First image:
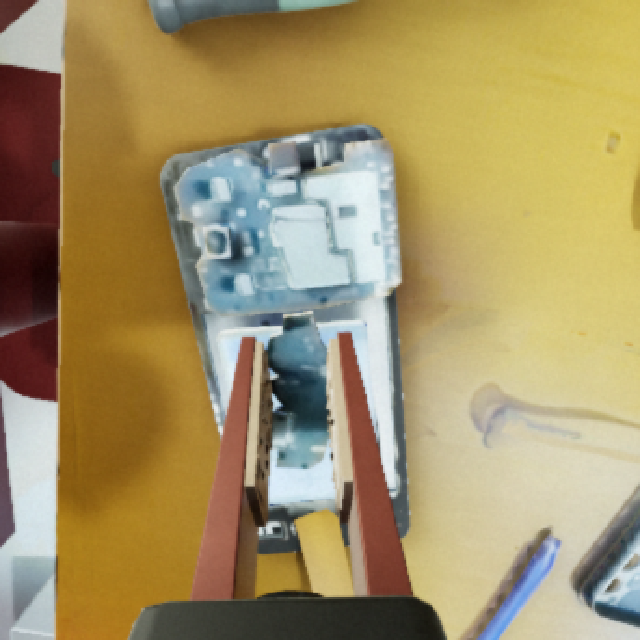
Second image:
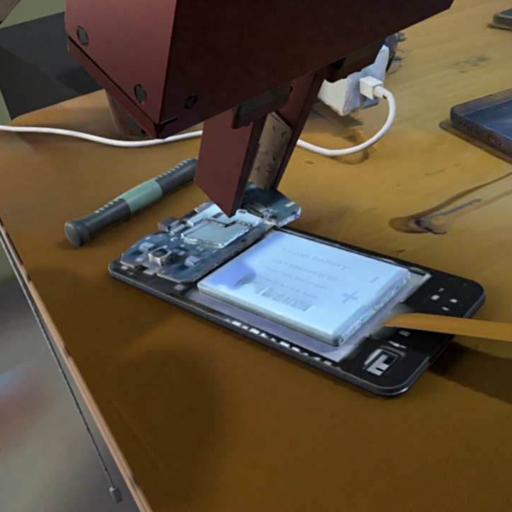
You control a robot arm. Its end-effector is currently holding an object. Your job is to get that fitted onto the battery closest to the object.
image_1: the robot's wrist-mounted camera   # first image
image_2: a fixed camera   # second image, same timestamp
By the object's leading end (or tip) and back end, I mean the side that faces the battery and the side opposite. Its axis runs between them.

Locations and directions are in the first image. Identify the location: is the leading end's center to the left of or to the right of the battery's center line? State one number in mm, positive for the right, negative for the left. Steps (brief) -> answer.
Leading end at (303, 394), battery at (304, 419)
Gap along the axis ≈ 29.4 mm
Pushed straight on, it lands at (303, 363)
Its miss has a component of 1.1 px to the left
Scale that way ≈ 2.67 px/mm
Offset = 1.1 / 2.67 = 0.4 mm
Answer: -0.4

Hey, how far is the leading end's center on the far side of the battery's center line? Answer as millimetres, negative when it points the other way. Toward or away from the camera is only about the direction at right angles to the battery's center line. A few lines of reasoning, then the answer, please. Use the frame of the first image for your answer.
The first image: leading end at (303, 394), battery at (304, 419)
The second image: leading end at (255, 202), battery at (300, 276)
Let g be the gap along the axis, d the offset away from the first image's camera, and s the offset to the right in the first image
s ≈ -0.4 mm
In the first image it looks -7.5 mm out along the axis: 0.44 g + 0.9 d = -7.5
In the second image it looks 33.8 mm out along the axis: 0.83 g - 0.42 d + 0.37 s = 33.8
Solving: g = 29.4 mm, d = -22.7 mm
Answer: -22.7

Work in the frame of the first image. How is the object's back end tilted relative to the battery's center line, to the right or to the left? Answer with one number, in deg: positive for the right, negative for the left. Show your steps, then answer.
Leading end at (303, 394)
10 mm back along its center line: (303, 408)
If it were straight, that would be at (303, 408)
The difference has a component of 0.3 px to the right
At about 3.7 px/mm, that's 0.3 / 3.7 = 0.1 mm
Its back end leans asin(0.1 / 10) = 1° that way, so its leading end points to the left
Answer: 1
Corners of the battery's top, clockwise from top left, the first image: (214, 333), (366, 312), (383, 494), (253, 509)
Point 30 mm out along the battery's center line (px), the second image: (293, 215)
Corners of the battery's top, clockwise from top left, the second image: (194, 283), (271, 227), (412, 269), (338, 340)
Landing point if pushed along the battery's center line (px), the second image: (264, 259)
